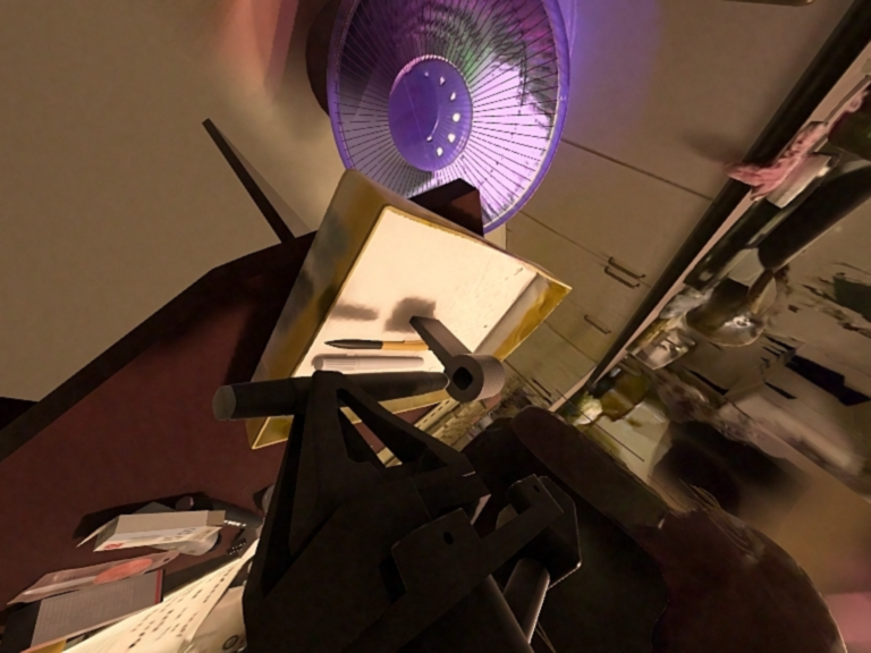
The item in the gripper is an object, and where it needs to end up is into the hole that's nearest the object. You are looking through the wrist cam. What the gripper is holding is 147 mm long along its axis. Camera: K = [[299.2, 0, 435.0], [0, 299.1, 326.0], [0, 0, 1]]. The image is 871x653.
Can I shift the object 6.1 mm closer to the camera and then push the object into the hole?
Yes. It's already straight, so go ahead.
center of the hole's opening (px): [462, 378]
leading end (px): [443, 380]
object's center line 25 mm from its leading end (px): [423, 382]
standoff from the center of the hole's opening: 18.2 mm
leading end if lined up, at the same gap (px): [450, 380]
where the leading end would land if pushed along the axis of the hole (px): [455, 379]
